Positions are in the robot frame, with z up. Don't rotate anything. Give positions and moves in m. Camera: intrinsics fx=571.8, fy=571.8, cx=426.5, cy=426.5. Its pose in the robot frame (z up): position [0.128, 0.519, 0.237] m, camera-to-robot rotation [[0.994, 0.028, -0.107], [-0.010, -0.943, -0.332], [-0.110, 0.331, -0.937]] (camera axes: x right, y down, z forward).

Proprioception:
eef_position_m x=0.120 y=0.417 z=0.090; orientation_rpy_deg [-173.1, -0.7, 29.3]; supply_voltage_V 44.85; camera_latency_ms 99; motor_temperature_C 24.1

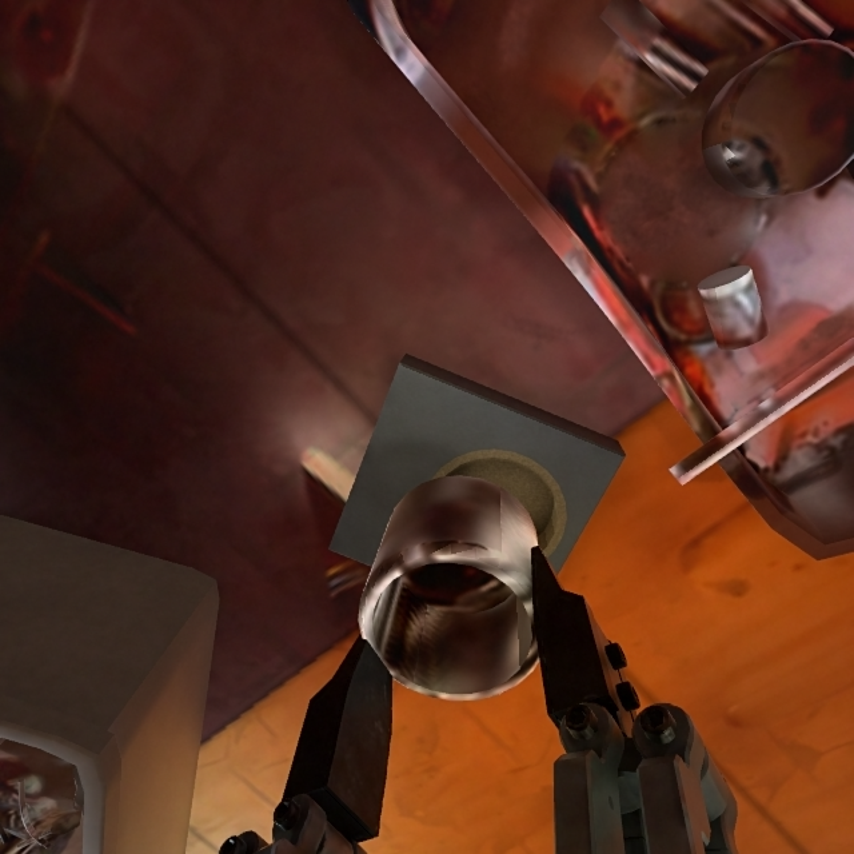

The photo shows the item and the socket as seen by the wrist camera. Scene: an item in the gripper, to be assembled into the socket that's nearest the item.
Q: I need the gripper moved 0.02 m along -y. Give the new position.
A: x=0.120 y=0.397 z=0.090
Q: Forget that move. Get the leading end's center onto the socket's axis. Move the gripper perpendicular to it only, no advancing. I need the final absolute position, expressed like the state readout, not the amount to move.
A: x=0.131 y=0.405 z=0.090
